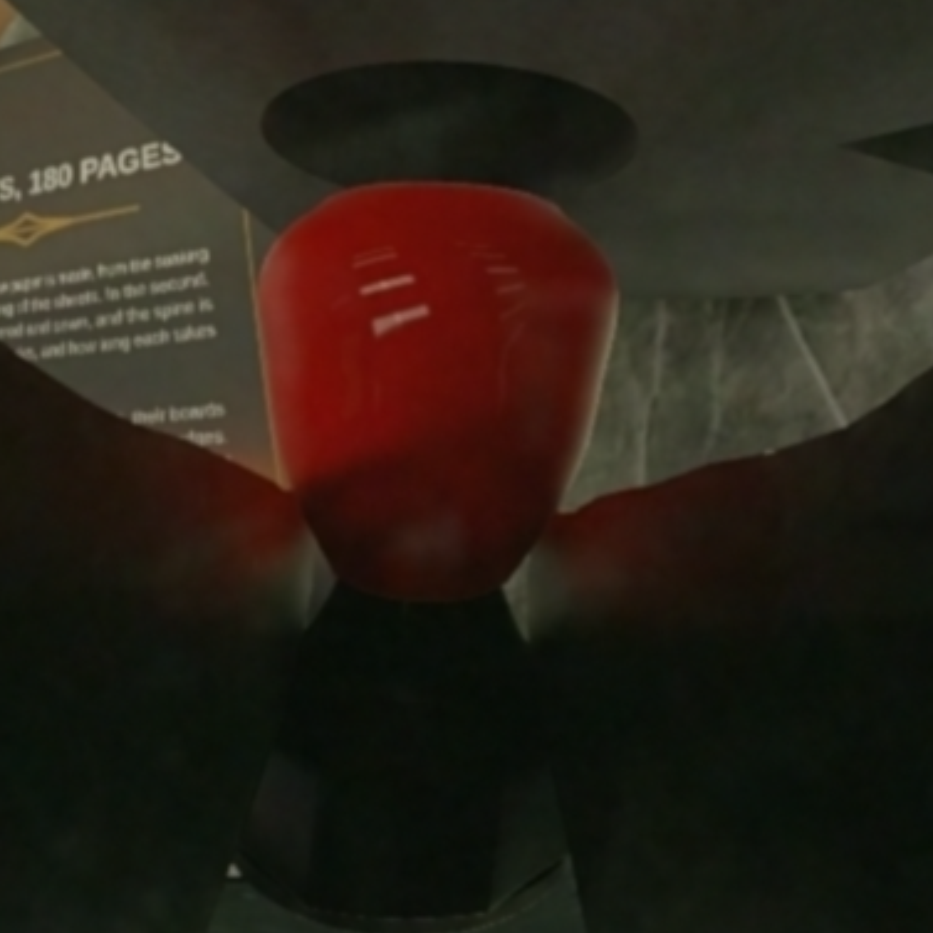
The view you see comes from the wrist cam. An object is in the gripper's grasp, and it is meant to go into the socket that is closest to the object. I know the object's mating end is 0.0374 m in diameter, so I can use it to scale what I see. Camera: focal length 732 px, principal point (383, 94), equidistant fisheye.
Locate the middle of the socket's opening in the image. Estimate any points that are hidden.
(449, 149)

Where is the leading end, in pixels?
(442, 196)

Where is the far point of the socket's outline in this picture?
(446, 203)

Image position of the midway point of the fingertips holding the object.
(429, 471)

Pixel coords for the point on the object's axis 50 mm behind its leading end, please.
(415, 645)

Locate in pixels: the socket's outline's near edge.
(454, 60)

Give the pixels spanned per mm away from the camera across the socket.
3.3

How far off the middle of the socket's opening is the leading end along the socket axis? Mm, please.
4 mm

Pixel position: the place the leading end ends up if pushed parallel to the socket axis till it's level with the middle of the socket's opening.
(444, 158)

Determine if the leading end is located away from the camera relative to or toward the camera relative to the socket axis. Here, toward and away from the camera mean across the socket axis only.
Away

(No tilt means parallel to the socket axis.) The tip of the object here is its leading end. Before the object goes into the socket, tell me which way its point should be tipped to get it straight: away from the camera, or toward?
Away

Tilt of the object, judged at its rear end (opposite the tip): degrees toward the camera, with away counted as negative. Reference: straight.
-6°

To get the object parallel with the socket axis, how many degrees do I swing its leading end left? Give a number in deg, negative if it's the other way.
-1

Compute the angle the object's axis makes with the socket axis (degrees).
6°
